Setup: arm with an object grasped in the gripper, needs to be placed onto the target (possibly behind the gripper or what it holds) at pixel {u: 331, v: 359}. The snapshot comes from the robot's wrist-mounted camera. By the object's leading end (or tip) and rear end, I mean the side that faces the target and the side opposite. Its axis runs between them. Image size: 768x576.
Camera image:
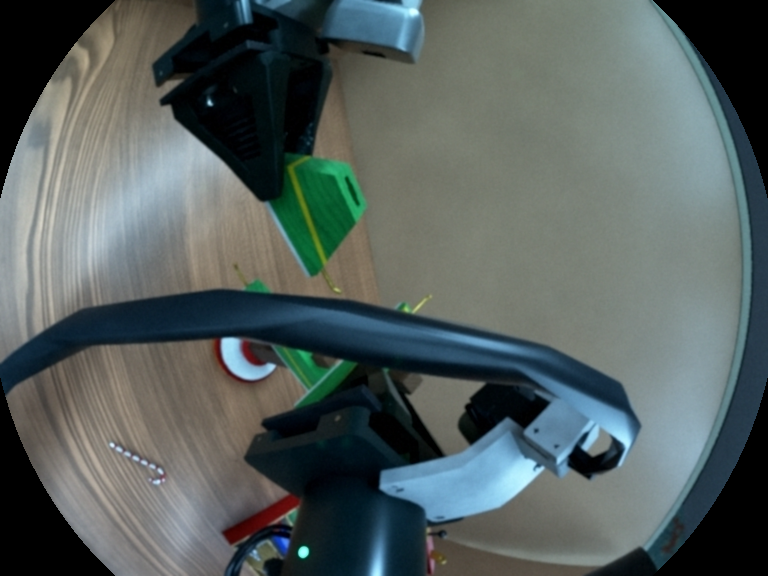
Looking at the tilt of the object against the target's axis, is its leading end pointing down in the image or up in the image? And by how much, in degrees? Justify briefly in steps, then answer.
Leading end at (359, 362)
50 mm back along its center line: (394, 375)
If it were straight, that would be at (410, 367)
The difference has a component of 8.6 px down in the image
At about 1.41 px/mm, that's 8.6 / 1.41 = 6.1 mm
Its rear end leans asin(6.1 / 50) = 7° that way, so its leading end points up in the image
Answer: up, 7 deg

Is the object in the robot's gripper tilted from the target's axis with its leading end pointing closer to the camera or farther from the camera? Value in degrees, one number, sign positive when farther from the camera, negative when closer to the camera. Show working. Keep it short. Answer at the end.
If it were straight, the object would be seen about 46° from end-on
It's seen about 30° from end-on
Its rear end leans 46 - 30 = 16° closer to the camera, so its leading end points farther from the camera
Answer: 16

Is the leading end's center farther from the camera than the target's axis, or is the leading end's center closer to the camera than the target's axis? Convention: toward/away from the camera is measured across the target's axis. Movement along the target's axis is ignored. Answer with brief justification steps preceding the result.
Leading end at (359, 362), target at (331, 359)
Gap along the axis ≈ 34.5 mm
Pushed straight on, it lands at (333, 359)
Its miss has a component of 1.8 px farther from the camera
Scale that way ≈ 0.83 px/mm
Offset = 1.8 / 0.83 = 2.2 mm
Answer: farther

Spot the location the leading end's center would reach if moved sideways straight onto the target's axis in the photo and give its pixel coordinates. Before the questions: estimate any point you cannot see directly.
(358, 362)
